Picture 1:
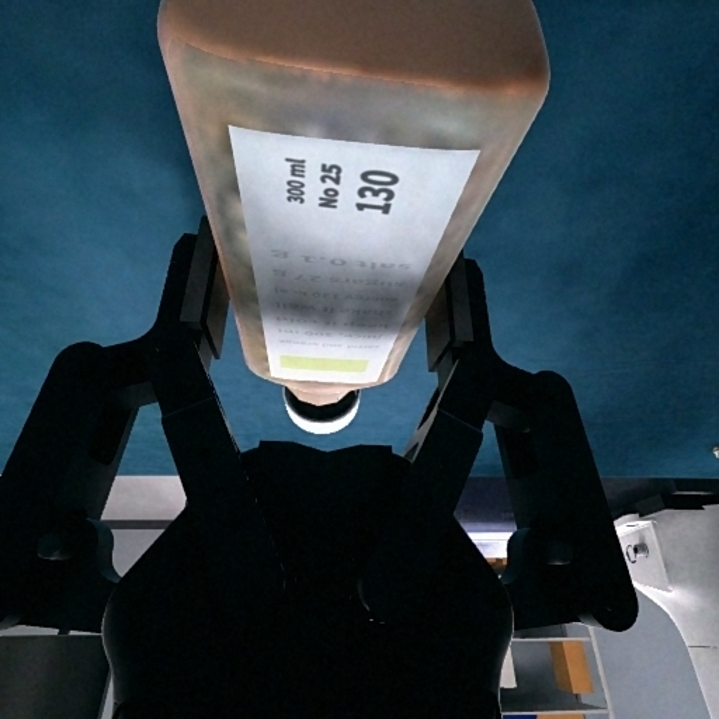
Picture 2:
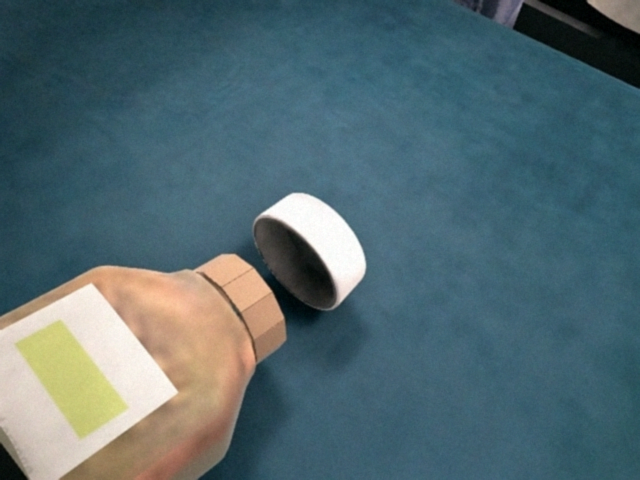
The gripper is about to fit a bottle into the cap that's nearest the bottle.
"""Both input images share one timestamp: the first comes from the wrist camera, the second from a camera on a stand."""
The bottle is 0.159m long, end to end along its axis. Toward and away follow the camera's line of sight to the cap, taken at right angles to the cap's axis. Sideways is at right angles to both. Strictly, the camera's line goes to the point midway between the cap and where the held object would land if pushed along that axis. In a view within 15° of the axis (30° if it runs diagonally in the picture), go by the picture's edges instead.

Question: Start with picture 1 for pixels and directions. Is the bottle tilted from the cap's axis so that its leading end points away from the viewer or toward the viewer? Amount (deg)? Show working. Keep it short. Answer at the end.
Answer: Leading end at (320, 370)
50 mm back along its center line: (326, 322)
If it were straight, that would be at (315, 306)
The difference has a component of 15.1 px toward the viewer
At about 2.05 px/mm, that's 15.1 / 2.05 = 7.4 mm
Its tail end leans asin(7.4 / 50) = 9° that way, so its leading end points away from the viewer
Final answer: away, 9°
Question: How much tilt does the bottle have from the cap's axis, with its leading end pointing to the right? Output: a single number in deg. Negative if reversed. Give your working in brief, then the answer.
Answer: Leading end at (320, 370)
50 mm back along its center line: (326, 322)
If it were straight, that would be at (315, 306)
The difference has a component of 9.0 px to the right
At about 2.58 px/mm, that's 9.0 / 2.58 = 3.5 mm
Its tail end leans asin(3.5 / 50) = 4° that way, so its leading end points to the left
Final answer: -4
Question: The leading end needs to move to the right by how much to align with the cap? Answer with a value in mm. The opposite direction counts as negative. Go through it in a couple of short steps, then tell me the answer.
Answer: Leading end at (320, 370), cap at (322, 387)
Gap along the axis ≈ 20.9 mm
Pushed straight in, it lands at (321, 390)
Its miss has a component of 0.9 px to the left
Scale that way ≈ 1.89 px/mm
Offset = 0.9 / 1.89 = 0.5 mm
Final answer: 0.5
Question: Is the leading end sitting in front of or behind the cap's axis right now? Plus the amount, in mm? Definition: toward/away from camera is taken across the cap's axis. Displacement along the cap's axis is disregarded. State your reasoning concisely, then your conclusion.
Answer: Picture 1: leading end at (320, 370), cap at (322, 387)
Picture 2: leading end at (250, 301), cap at (293, 265)
Let g be the gap along the axis, d the offset away from picture 1's camera, and s the offset to the right in picture 1
s ≈ -0.5 mm
In picture 1 it looks 8.3 mm out along the axis: 0.47 g + 0.88 d = 8.3
In picture 2 it looks 18.4 mm out along the axis: 0.91 g + 0.36 d + 0.2 s = 18.4
Solving: g = 21.0 mm, d = -1.8 mm
Final answer: in front, 1.8 mm
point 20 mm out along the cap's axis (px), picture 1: (320, 368)
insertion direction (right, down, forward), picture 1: [-0.04, 0.53, 0.85]
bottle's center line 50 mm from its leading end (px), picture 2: (105, 395)
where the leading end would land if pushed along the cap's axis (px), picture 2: (294, 262)
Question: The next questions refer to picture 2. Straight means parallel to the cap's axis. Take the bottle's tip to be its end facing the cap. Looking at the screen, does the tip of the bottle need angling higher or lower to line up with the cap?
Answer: Higher
